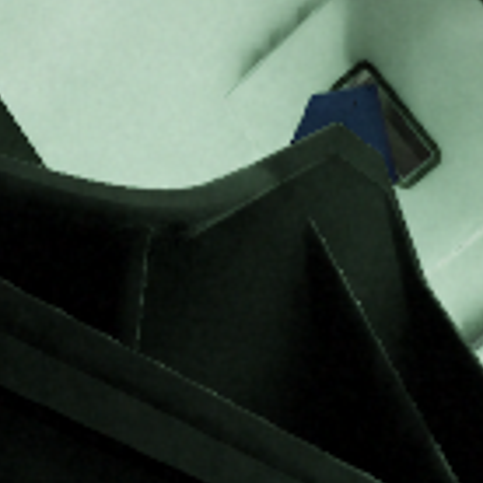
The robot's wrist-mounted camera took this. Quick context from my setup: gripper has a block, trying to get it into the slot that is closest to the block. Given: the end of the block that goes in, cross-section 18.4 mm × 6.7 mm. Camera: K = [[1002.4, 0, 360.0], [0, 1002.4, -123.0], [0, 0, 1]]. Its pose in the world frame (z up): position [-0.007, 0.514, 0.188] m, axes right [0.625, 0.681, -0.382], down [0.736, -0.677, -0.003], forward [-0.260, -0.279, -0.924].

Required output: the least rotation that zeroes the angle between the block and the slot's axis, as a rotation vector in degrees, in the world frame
[0, -3, 0]

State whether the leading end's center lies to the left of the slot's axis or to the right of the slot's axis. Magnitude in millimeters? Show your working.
Leading end at [370, 133], slot at [383, 124]
Gap along the axis ≈ 1.3 mm
Pushed straight in, it lands at [373, 132]
Its miss has a component of 10.4 px left
Scale that way ≈ 5.06 px/mm
Offset = 10.4 / 5.06 = 2.1 mm
Final answer: 2.1 mm left

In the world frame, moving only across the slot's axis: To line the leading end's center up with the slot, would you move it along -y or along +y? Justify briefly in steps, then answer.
Move right ≈ 2.1 mm, along [0.68, 0.74, 0.00]
Move toward the bottom of the picture ≈ -1.6 mm, along [0.74, -0.68, 0.00]
y: 2.1 × 0.74 + -1.6 × -0.68 = 2.6 mm
Final answer: +y

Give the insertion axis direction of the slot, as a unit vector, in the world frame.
[0.00, 0.00, -1.00]

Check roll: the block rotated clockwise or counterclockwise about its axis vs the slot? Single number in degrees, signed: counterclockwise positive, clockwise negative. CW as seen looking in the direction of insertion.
-30

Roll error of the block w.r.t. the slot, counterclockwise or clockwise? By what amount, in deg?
30 deg clockwise

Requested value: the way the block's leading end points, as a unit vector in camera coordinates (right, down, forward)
[0.34, -0.04, 0.94]

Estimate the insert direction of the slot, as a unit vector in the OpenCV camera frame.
[0.38, 0.00, 0.92]
